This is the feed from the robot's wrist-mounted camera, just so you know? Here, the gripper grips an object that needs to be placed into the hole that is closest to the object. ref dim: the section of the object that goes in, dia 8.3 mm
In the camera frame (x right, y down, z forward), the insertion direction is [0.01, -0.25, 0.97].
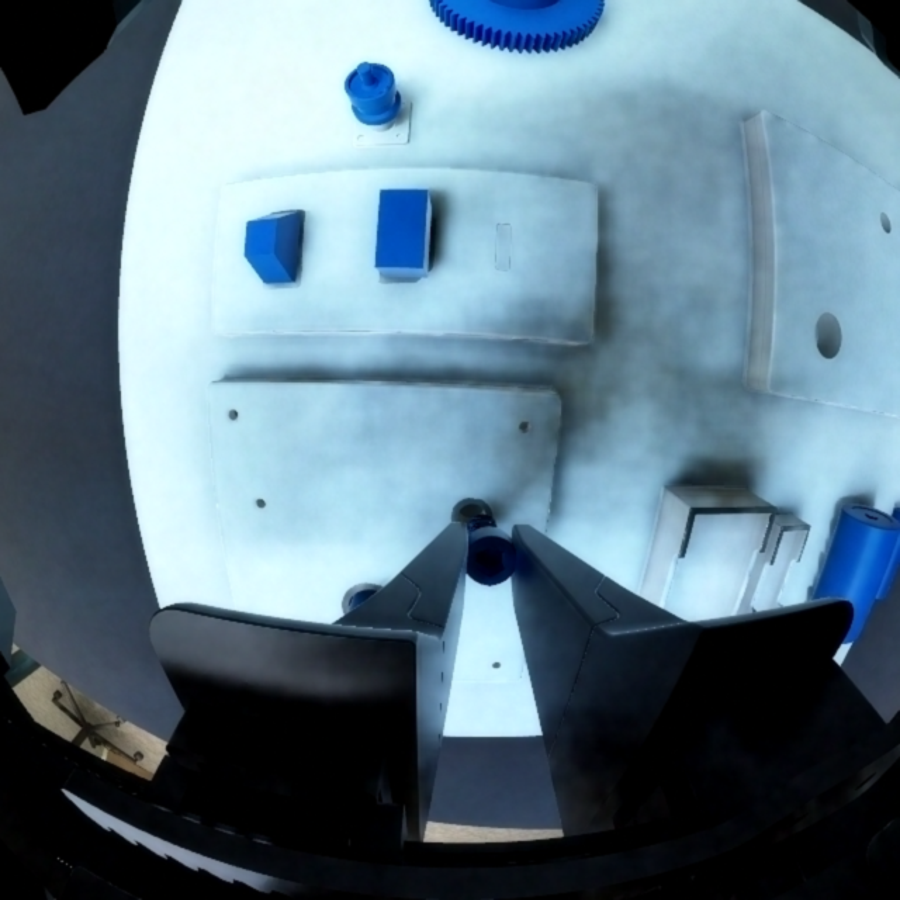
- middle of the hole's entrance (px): [471, 517]
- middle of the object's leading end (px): [482, 526]
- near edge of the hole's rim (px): [470, 504]
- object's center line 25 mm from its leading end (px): [489, 556]
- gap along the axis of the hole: 4.5 mm
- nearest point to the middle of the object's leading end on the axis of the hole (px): [472, 523]
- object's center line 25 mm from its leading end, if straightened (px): [488, 568]
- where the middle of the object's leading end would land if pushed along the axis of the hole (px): [481, 520]

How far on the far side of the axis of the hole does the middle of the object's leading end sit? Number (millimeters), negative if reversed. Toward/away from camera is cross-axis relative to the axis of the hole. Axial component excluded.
1.6

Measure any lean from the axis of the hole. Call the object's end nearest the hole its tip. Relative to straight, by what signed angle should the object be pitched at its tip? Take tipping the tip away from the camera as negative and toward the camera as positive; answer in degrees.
+7°

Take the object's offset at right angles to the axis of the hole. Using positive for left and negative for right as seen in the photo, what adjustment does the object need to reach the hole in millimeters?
+2.8 mm
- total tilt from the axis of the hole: 8°
